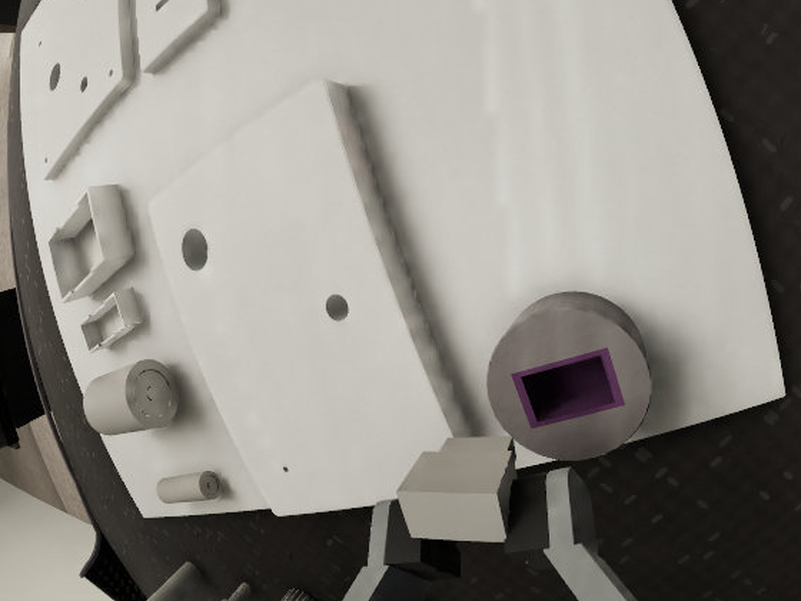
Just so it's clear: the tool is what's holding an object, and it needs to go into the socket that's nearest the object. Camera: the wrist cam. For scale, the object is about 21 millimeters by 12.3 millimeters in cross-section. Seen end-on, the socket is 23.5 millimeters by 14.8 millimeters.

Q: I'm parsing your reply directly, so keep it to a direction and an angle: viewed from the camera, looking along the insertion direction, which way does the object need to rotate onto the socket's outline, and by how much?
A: counterclockwise 12°

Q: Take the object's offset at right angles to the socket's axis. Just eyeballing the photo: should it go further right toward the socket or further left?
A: It should go further right.

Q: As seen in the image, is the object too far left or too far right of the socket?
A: Too far left

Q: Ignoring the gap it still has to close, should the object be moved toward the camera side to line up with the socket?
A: Yes

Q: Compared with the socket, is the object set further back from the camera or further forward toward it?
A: Further back

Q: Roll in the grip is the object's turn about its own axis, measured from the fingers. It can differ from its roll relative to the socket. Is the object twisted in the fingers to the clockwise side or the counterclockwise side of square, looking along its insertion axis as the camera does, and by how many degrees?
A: the clockwise side, 12 degrees

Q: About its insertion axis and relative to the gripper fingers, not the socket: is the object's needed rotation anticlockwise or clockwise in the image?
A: anticlockwise
